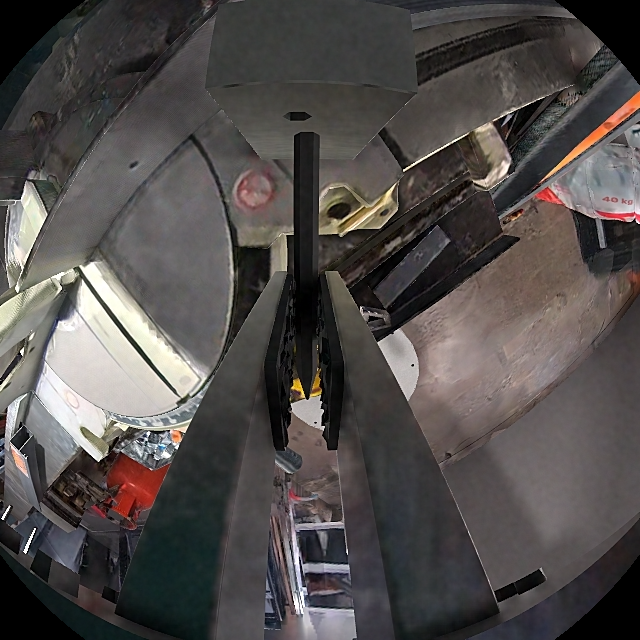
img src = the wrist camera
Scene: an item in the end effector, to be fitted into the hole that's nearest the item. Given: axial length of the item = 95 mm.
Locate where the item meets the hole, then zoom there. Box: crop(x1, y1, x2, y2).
crop(240, 40, 410, 210)
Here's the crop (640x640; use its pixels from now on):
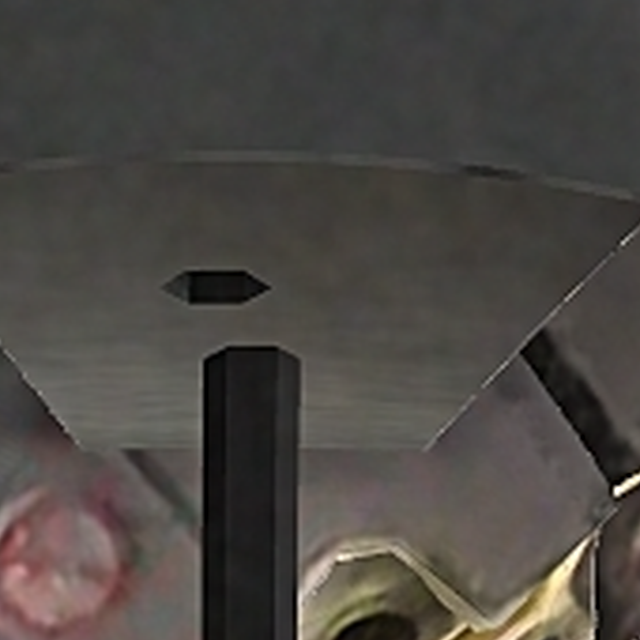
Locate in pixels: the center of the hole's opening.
(215, 287)
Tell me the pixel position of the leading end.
(251, 355)
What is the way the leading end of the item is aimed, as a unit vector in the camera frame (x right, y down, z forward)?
[0.01, -0.92, -0.39]
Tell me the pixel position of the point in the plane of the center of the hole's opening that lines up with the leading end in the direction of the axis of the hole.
(254, 252)
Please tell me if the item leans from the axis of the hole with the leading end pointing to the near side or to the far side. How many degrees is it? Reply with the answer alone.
1 deg to the near side
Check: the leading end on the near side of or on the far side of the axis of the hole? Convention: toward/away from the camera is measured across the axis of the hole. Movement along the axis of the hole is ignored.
near side
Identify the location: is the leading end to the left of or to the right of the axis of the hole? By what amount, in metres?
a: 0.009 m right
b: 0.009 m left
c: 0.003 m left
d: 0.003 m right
d
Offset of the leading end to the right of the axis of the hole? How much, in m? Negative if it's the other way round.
0.003
